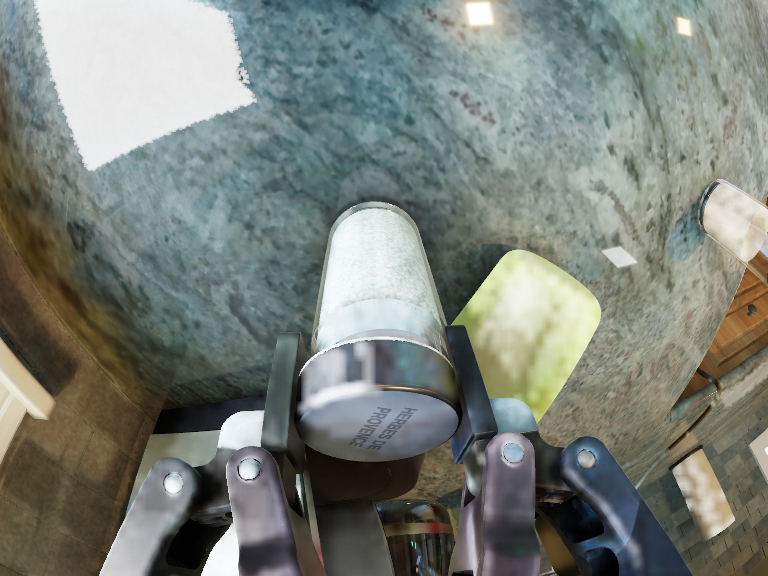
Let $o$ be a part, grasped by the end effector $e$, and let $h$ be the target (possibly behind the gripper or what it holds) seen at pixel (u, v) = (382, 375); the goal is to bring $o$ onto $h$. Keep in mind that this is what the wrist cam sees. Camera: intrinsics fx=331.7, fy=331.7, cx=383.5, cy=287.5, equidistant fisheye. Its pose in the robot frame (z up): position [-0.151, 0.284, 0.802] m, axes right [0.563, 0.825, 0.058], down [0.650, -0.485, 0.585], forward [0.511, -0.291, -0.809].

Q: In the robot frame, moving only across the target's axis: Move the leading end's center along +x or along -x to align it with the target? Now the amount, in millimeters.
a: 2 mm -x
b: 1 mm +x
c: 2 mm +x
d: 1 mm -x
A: b

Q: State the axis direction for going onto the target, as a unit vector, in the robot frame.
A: [0.00, 0.00, -1.00]

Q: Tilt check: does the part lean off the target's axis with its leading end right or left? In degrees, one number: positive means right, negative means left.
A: 0

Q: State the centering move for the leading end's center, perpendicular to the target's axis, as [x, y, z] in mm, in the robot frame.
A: [0.9, 1.7, 0.0]

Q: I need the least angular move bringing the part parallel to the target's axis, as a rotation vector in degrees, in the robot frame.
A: [-2, -3, 0]

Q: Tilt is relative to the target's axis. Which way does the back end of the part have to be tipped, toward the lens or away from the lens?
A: Toward the lens

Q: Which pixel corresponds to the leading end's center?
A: [376, 388]

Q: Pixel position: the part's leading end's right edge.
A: [454, 382]

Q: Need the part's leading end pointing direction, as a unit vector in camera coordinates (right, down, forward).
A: [-0.05, -0.63, 0.77]

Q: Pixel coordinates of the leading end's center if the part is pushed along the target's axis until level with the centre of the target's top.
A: [375, 376]
